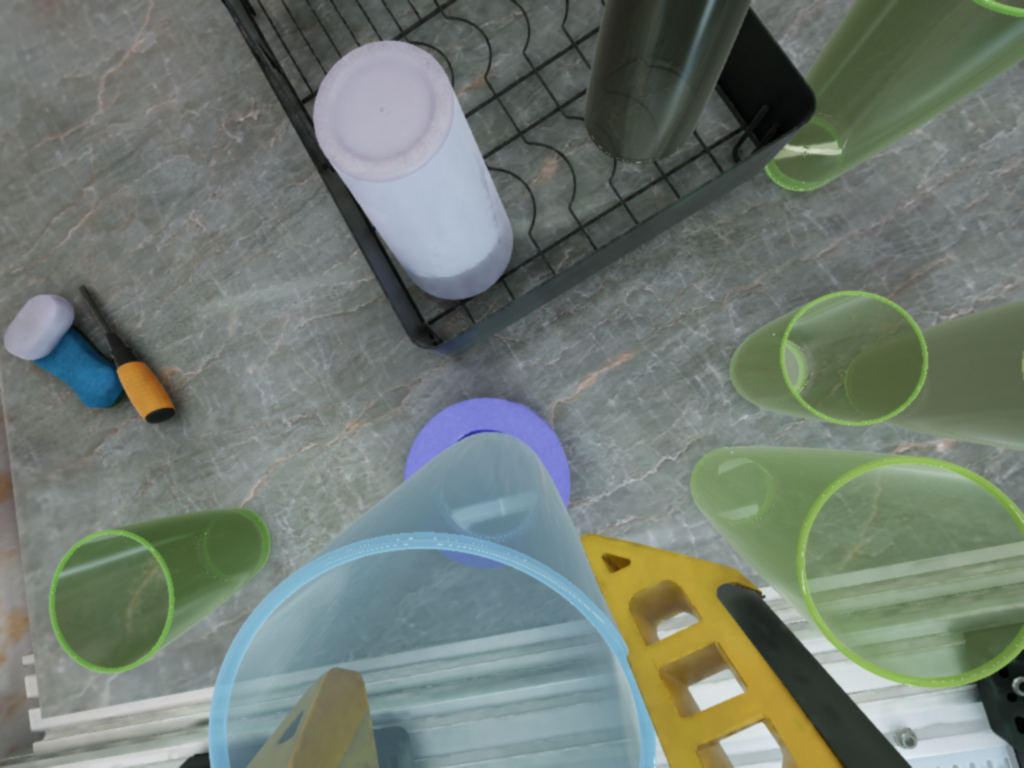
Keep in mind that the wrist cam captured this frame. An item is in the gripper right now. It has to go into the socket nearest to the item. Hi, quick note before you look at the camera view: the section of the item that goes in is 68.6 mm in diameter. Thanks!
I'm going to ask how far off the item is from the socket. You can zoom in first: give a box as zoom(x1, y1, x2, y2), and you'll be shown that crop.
zoom(140, 288, 620, 768)
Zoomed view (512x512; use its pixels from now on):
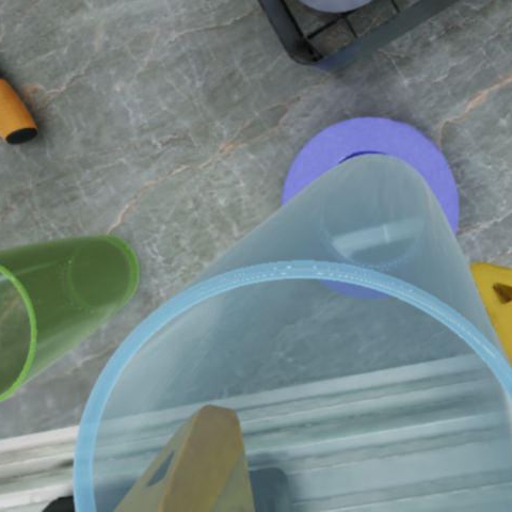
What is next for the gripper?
Tilt the item's back end 4° to the left and 7° toward the top of the picture, pivoting on its leading end. Move the item 10 mm to the left and 5 mm toward the bottom of the picture. Then guide it straight in.
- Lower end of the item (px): (374, 212)
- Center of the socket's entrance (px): (368, 206)
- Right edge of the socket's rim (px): (423, 208)
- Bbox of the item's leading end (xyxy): [315, 153, 434, 270]
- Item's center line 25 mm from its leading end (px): (370, 231)
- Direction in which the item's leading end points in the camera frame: [0.02, -0.07, 1.00]
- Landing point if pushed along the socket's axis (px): (384, 198)
